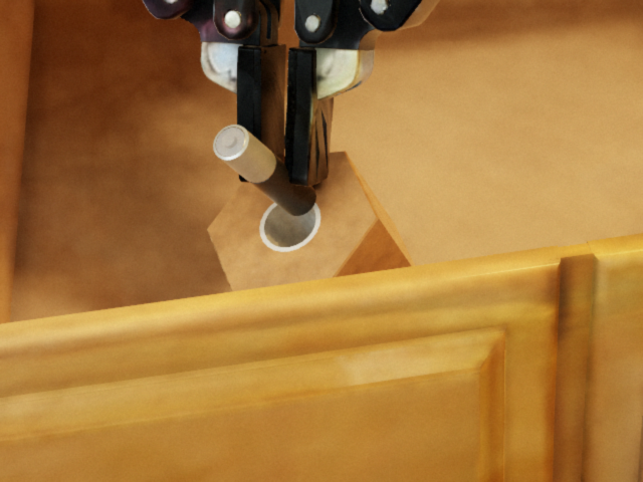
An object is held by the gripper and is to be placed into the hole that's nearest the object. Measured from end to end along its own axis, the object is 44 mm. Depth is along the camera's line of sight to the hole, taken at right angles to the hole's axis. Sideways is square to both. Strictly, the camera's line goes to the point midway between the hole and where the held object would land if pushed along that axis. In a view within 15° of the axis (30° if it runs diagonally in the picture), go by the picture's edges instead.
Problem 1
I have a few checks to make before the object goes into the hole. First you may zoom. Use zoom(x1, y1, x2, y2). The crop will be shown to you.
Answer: zoom(220, 100, 430, 310)
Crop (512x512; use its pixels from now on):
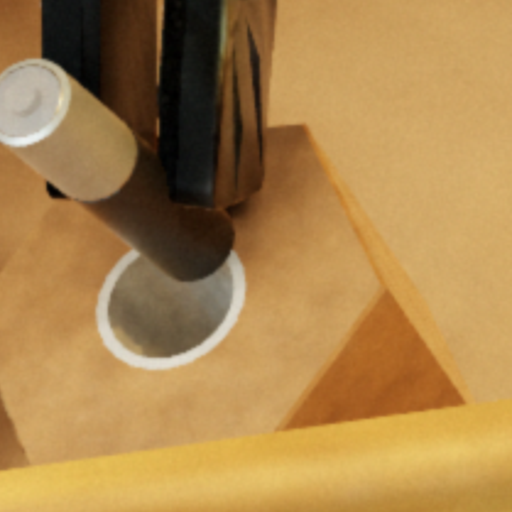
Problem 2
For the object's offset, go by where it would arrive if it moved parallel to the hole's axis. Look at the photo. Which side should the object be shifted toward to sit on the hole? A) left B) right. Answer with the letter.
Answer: A
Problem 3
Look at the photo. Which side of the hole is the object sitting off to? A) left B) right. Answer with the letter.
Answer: B
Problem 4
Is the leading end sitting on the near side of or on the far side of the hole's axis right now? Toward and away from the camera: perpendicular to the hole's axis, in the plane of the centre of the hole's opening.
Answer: far side
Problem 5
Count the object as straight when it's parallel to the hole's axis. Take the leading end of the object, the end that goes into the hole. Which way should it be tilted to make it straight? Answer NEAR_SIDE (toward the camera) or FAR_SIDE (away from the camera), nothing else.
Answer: NEAR_SIDE
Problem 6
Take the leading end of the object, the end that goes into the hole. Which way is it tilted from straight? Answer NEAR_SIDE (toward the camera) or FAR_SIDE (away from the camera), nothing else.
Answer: FAR_SIDE
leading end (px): (195, 243)
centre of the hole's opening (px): (170, 299)
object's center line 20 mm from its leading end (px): (119, 178)
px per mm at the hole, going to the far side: 6.8
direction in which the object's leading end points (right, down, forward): [0.41, 0.33, 0.85]
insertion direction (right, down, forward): [0.37, 0.48, 0.80]
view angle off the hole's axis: 38°
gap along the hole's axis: 0.7 mm
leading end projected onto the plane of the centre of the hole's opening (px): (198, 246)
